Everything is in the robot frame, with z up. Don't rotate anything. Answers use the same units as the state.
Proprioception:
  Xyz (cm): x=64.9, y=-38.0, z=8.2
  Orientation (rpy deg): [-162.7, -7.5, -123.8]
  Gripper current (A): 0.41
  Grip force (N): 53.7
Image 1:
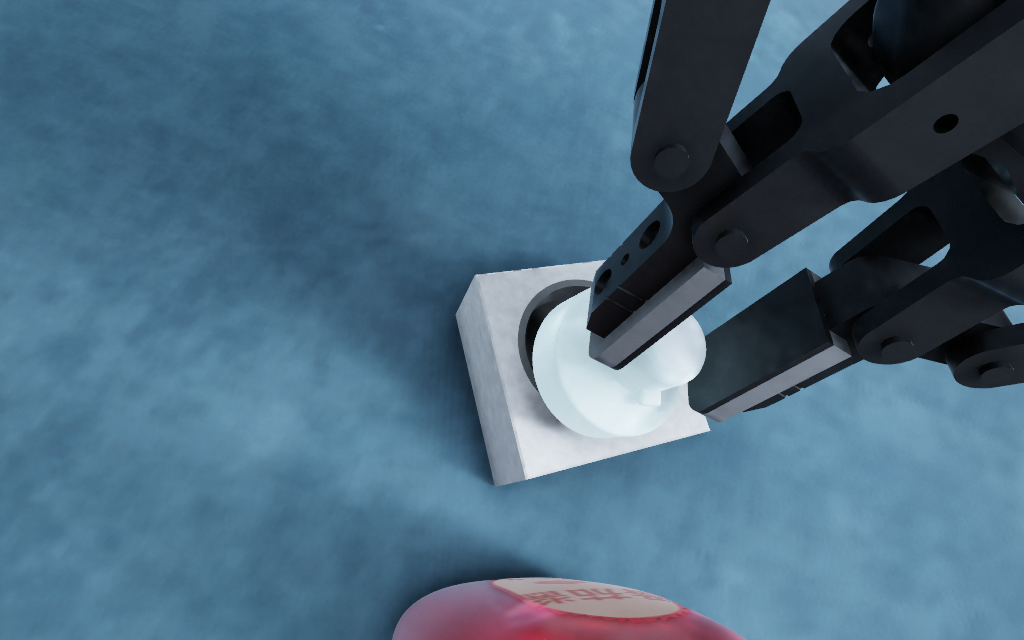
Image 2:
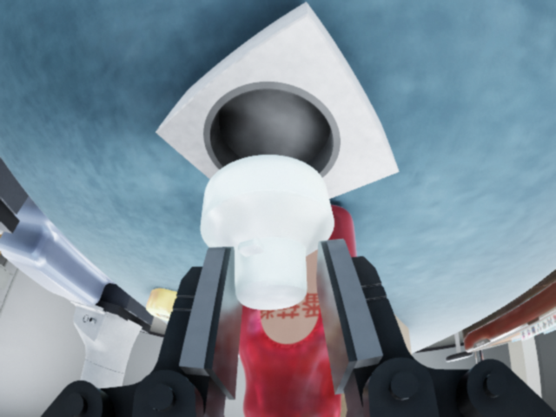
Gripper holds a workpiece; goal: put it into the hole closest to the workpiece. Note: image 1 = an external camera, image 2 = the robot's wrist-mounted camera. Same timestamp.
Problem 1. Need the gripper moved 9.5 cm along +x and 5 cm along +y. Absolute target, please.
x=74.4, y=-33.0, z=8.2
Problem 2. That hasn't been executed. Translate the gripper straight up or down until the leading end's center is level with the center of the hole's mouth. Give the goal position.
x=64.9, y=-38.0, z=6.7
